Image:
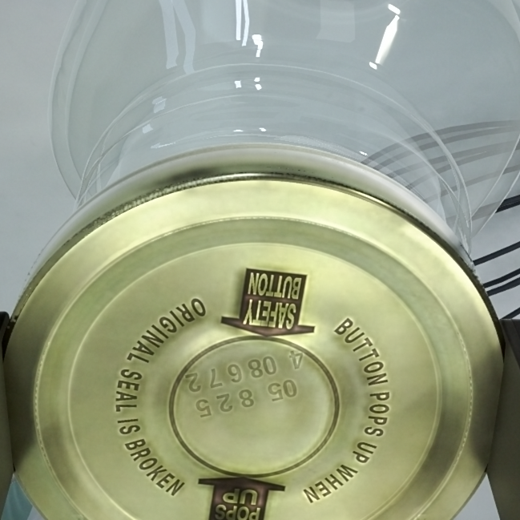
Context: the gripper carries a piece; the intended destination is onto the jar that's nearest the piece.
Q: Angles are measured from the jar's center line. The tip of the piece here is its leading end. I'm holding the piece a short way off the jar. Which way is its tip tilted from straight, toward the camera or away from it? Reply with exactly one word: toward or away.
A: away
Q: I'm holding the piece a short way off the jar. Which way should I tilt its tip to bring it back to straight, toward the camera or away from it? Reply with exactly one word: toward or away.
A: toward
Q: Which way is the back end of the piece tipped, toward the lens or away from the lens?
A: Toward the lens
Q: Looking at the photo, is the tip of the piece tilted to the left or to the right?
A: To the left.
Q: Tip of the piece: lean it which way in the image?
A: Right
